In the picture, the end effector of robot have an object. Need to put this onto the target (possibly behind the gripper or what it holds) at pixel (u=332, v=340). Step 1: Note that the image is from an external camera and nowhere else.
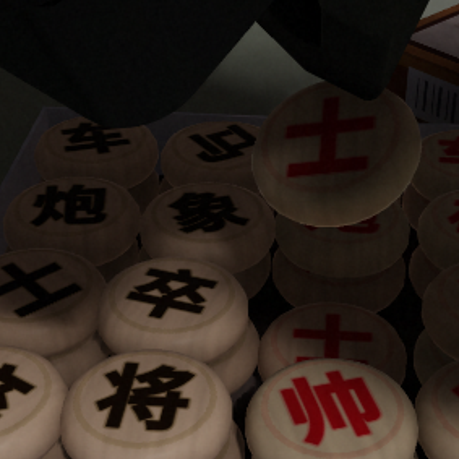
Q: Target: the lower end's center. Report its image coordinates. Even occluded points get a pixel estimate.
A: (341, 167)

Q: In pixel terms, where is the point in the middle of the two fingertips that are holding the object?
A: (346, 77)

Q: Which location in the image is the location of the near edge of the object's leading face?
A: (345, 231)

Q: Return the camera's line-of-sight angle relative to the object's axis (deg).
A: 40.6

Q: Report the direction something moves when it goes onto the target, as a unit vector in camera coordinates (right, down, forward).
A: [-0.02, 0.83, 0.56]

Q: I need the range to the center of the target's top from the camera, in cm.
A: 19.1 cm

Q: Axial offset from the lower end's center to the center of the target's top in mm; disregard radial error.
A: 35 mm

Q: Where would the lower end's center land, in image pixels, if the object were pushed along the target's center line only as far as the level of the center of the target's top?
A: (332, 339)

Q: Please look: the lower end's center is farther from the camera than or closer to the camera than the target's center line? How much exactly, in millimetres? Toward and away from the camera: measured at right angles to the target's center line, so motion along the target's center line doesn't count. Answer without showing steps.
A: 0 mm

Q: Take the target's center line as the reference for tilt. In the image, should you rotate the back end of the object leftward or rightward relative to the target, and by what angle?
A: Rightward, 14.6°

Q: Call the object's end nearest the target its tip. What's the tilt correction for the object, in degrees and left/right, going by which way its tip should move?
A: 14.6° left

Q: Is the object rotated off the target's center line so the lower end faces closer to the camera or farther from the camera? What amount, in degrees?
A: 21.8° farther

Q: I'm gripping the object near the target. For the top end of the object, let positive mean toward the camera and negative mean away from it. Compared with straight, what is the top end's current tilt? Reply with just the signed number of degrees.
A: 21.8
